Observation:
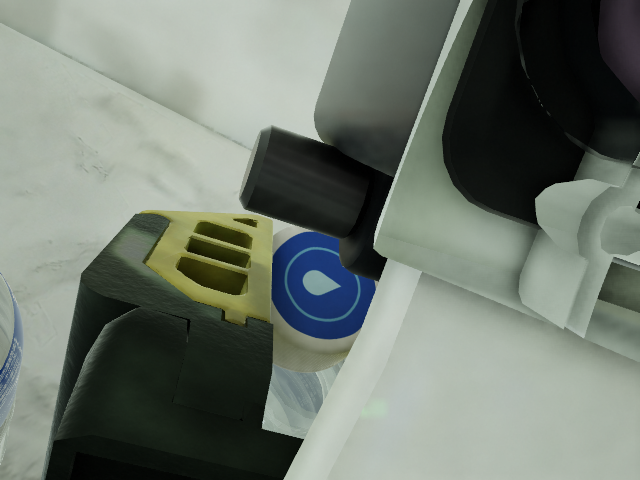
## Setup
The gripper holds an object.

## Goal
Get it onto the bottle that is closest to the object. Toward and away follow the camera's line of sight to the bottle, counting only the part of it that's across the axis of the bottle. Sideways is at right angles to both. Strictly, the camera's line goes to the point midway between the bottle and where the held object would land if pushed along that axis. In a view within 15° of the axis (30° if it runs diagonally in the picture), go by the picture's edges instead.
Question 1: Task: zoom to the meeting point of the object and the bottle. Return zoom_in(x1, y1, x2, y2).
zoom_in(160, 140, 460, 440)
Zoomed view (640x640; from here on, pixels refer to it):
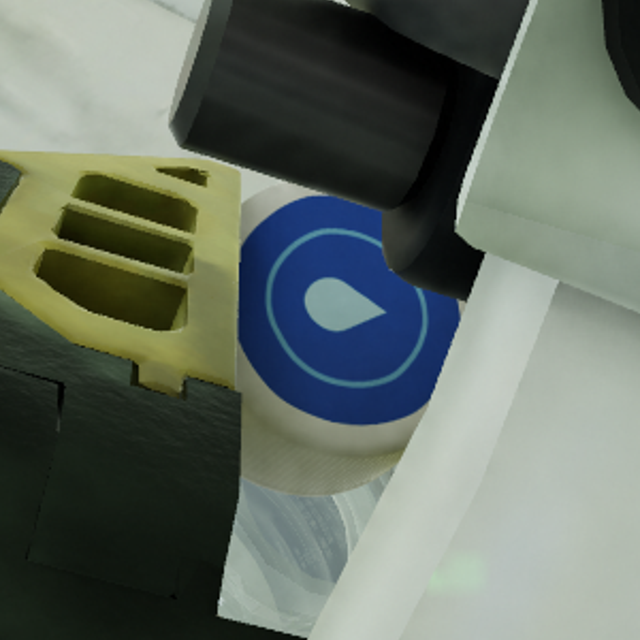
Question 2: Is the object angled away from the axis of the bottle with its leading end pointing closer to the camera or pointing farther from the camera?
farther
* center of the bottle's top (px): (339, 479)
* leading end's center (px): (300, 356)
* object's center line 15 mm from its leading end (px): (347, 307)
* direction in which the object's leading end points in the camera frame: [-0.34, 0.42, 0.84]
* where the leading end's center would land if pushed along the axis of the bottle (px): (287, 369)
